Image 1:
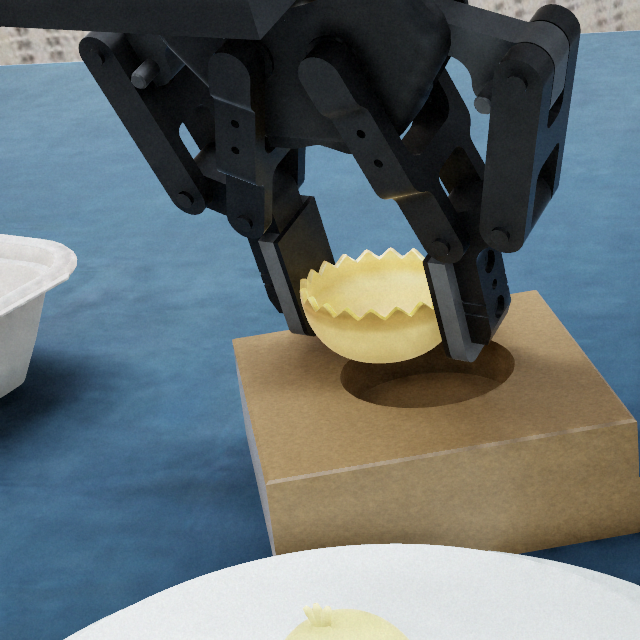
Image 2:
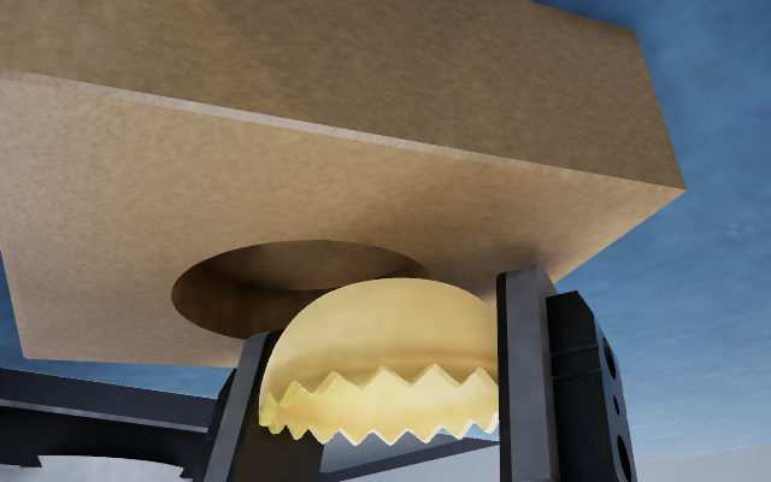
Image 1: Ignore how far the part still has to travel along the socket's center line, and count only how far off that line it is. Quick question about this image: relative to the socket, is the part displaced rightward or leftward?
It's displaced leftward.
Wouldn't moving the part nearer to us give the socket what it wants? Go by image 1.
Yes
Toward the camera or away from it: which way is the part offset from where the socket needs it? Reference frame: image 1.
Away
